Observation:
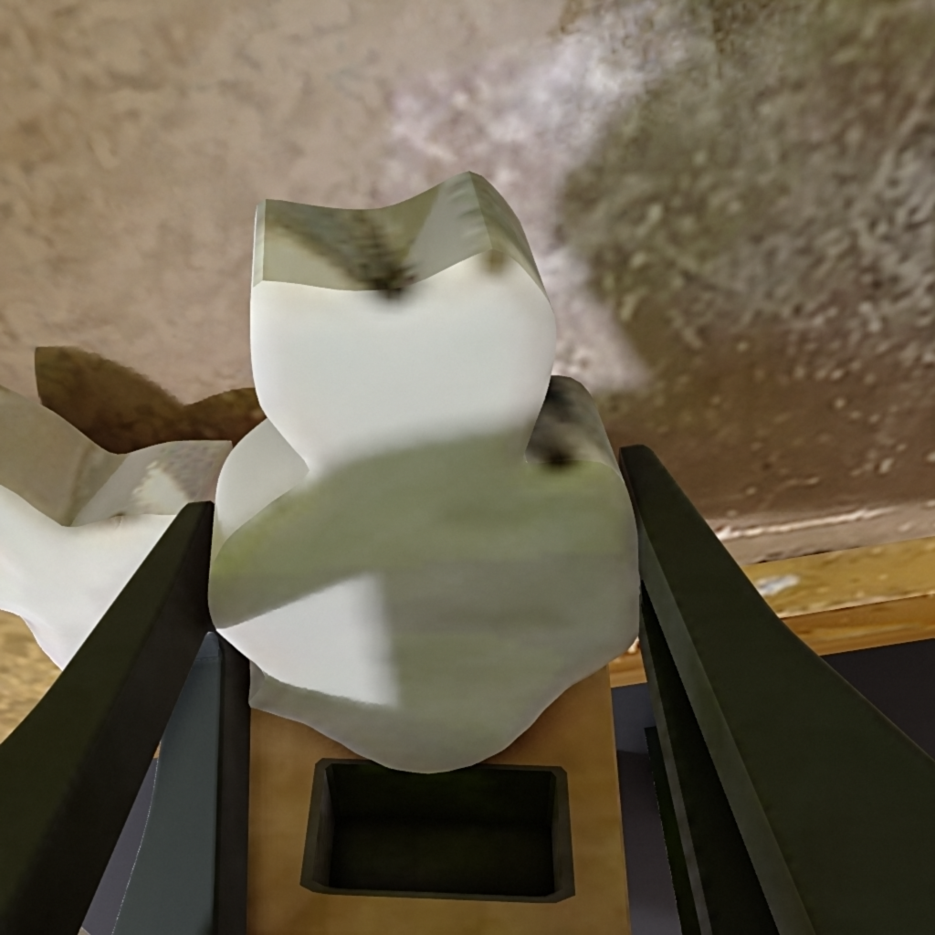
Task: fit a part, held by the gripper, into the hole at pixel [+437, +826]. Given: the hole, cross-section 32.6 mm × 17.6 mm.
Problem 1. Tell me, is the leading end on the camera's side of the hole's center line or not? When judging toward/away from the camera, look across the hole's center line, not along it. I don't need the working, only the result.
No
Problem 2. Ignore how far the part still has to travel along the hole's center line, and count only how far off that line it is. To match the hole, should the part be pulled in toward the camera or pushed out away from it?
Pulled in
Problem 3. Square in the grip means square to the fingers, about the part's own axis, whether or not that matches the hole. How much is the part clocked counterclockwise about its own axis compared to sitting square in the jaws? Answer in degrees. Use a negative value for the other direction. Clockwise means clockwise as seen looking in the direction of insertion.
3
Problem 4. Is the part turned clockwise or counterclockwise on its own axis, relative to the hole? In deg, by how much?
Counterclockwise, 8°
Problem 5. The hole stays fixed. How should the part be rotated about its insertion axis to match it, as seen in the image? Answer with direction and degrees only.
clockwise 8 degrees
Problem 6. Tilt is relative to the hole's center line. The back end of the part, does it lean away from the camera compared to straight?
No
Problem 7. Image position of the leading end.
(431, 729)
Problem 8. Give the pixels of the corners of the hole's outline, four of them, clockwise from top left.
(326, 763), (559, 771), (563, 897), (304, 887)
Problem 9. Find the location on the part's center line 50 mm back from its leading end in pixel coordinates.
(415, 485)
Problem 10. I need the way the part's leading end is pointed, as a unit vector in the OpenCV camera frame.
[0.01, 0.71, 0.70]
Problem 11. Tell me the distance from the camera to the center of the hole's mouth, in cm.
13.4 cm
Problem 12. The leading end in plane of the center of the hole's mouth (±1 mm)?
Yes
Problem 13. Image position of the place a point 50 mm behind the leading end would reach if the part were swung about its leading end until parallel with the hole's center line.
(416, 464)
